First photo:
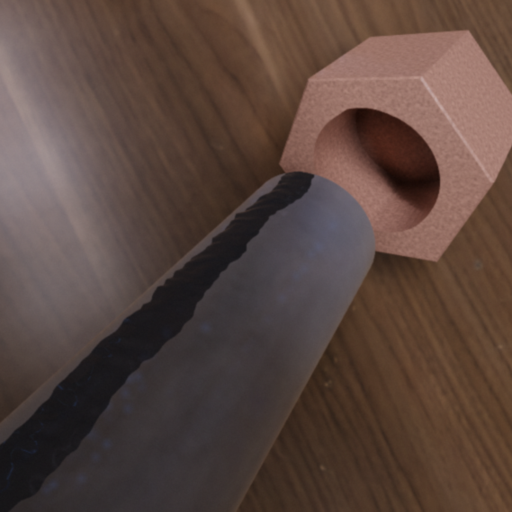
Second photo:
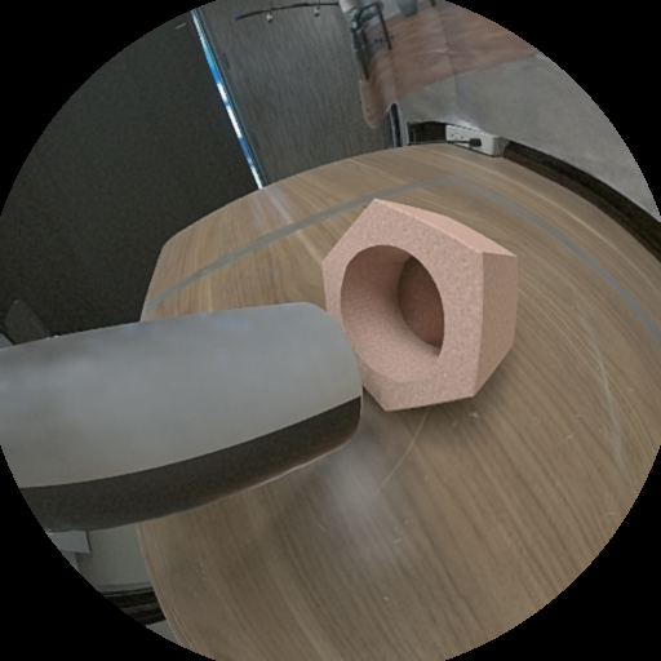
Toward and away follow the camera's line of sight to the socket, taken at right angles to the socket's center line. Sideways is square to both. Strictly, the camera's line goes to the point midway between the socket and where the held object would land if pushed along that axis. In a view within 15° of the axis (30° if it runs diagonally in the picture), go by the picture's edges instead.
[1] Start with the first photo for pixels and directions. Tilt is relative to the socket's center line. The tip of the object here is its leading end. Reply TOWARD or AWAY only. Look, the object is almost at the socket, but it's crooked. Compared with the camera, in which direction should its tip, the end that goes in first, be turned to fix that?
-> TOWARD
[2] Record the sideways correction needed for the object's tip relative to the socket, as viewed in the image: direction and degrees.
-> Right, 2°
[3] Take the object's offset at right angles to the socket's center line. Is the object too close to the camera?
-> No.
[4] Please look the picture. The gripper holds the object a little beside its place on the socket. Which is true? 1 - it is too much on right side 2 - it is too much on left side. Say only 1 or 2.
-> 2
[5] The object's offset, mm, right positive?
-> -2.1 mm
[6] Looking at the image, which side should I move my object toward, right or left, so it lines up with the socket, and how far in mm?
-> Right, 2.1 mm
